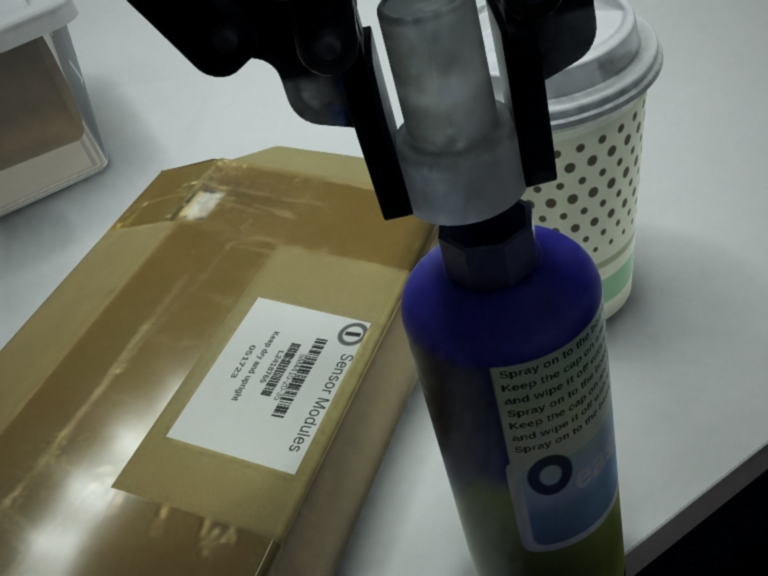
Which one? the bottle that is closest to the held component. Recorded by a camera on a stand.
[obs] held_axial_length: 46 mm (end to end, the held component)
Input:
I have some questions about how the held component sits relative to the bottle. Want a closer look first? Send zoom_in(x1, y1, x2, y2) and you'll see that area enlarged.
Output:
zoom_in(240, 0, 660, 420)
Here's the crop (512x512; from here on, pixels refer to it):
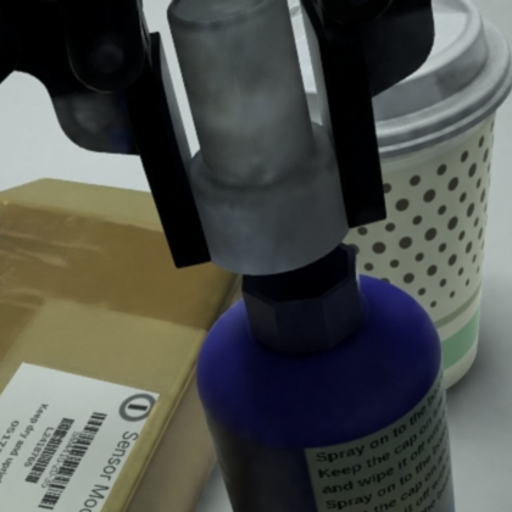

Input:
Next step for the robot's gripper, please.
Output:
Shift the held component 2.5 mm to the right. Then slide it straight on.

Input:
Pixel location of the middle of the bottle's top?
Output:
(298, 269)

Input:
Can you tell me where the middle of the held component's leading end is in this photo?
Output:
(275, 227)

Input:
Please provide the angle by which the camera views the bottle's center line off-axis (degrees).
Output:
54

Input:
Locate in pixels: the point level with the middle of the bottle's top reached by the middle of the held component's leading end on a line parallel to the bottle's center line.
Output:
(285, 274)

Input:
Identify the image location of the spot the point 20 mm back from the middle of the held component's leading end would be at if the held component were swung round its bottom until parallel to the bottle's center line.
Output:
(256, 133)
